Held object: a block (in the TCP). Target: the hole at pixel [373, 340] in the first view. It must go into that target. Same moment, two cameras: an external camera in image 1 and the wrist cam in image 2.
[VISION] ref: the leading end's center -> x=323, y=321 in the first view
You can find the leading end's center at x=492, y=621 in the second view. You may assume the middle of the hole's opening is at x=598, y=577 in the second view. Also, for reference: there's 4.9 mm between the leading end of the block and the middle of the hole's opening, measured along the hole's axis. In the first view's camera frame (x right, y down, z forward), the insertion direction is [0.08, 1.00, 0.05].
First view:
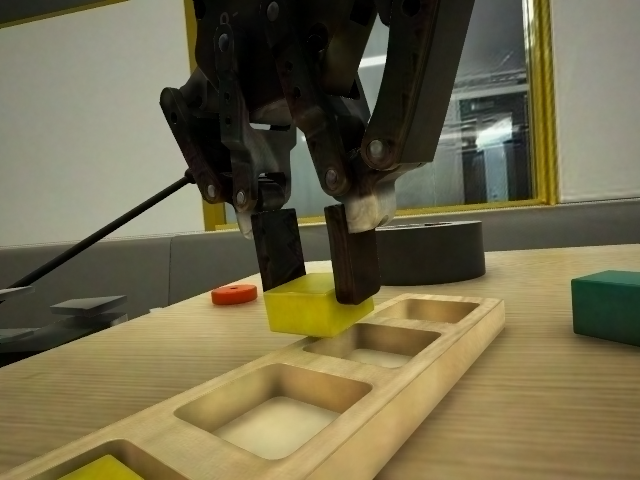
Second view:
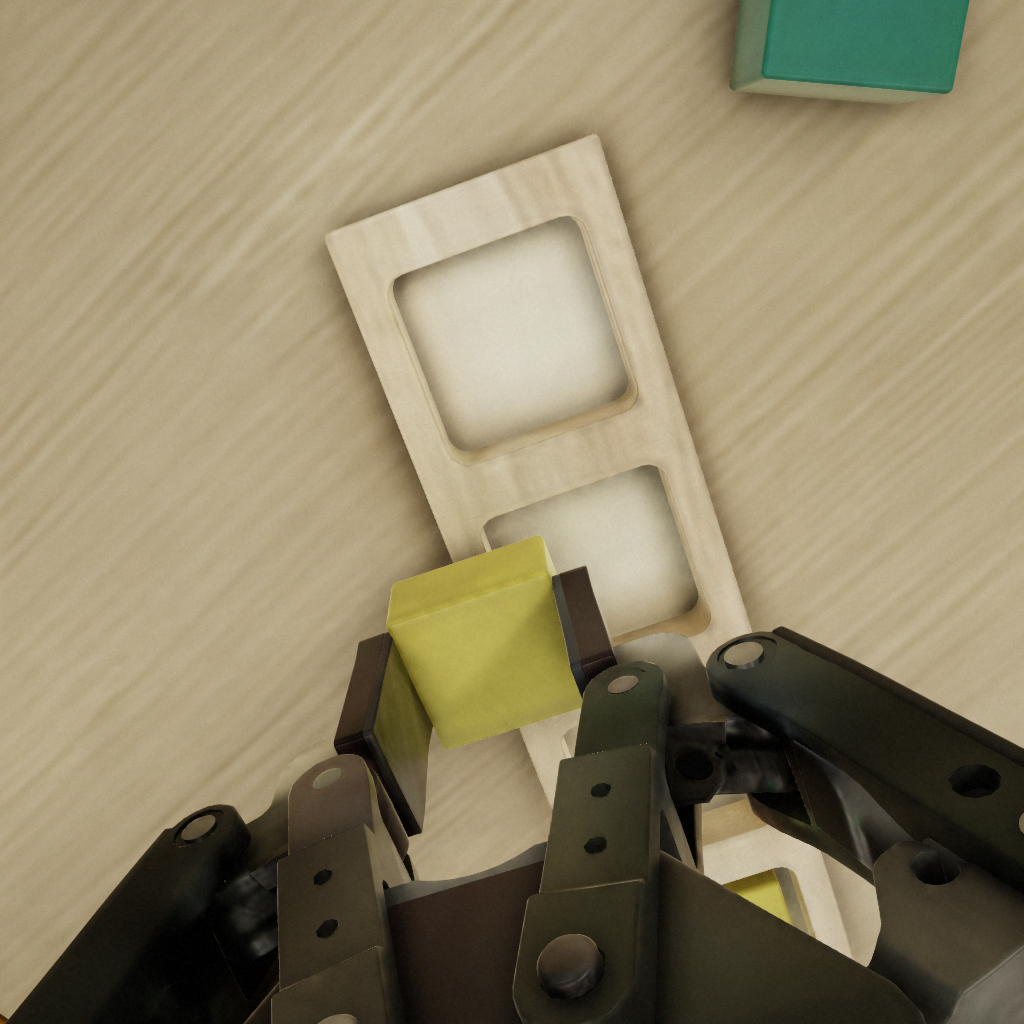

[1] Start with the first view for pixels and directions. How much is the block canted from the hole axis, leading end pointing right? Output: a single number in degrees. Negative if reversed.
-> 5
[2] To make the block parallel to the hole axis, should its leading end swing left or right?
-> left
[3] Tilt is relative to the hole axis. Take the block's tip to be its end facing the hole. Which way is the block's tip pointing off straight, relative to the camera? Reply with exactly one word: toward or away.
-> away
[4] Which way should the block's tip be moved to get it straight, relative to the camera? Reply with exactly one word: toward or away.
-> toward
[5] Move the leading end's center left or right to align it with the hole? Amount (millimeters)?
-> right, 19 mm
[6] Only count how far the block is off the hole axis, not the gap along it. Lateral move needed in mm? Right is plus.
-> 19 mm
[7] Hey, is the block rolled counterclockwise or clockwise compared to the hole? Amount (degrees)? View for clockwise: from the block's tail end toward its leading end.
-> 0 degrees
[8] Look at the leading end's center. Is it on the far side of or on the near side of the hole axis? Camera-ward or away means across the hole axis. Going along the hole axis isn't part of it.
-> far side
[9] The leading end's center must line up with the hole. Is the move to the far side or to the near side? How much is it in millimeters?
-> near side, 14 mm
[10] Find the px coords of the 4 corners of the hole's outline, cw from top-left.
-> x=297, y=349, x=356, y=321, x=445, y=332, x=397, y=369
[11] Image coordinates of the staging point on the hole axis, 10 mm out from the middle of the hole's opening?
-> x=371, y=314
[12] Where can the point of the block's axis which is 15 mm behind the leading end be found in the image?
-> x=316, y=285
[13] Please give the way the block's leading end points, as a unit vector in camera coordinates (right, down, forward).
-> [0.17, 0.98, 0.11]
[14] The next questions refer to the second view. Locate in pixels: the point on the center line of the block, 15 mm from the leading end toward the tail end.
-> x=493, y=661
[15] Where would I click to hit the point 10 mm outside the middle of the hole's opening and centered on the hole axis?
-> x=603, y=595
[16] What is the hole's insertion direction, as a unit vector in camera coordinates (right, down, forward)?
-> [-0.04, -0.30, 0.95]
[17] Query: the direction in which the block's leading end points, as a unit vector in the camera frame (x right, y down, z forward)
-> [-0.04, -0.41, 0.91]
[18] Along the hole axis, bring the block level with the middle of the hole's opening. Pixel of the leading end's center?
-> x=491, y=611
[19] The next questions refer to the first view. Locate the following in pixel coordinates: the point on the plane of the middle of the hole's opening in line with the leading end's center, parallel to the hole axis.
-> x=324, y=333
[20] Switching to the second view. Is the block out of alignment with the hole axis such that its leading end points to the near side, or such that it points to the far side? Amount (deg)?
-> near side, 6 degrees
